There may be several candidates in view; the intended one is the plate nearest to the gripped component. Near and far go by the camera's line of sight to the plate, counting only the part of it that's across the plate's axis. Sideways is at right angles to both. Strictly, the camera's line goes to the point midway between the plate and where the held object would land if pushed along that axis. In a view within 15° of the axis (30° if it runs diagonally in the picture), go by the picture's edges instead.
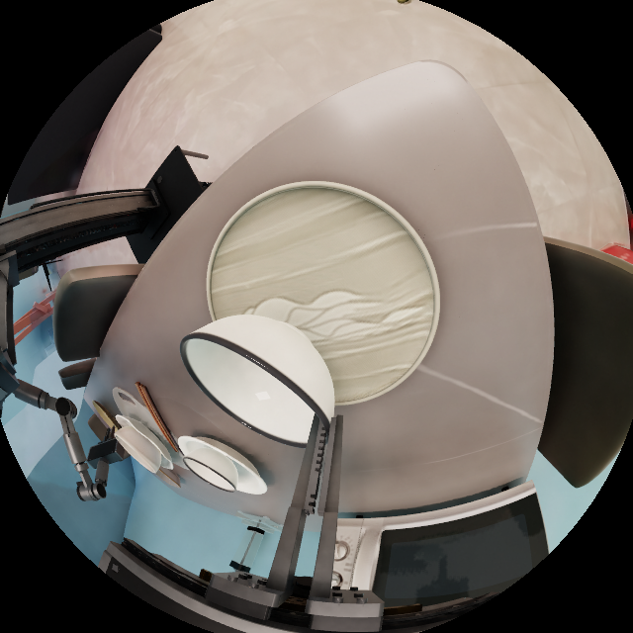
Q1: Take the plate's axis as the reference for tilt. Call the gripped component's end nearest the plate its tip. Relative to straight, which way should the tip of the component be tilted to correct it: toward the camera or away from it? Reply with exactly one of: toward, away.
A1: away
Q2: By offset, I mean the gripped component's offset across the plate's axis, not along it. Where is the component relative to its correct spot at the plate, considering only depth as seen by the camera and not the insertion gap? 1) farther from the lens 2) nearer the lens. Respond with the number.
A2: 1
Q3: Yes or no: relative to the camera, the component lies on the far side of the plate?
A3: Yes
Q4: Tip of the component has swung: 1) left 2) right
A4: 2
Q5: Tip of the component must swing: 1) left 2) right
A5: 1
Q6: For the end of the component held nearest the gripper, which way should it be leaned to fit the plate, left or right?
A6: right
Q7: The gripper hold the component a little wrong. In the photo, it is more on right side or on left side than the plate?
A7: Left side
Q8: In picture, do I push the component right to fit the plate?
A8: Yes
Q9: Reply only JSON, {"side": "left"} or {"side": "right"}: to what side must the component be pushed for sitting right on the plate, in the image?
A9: {"side": "right"}
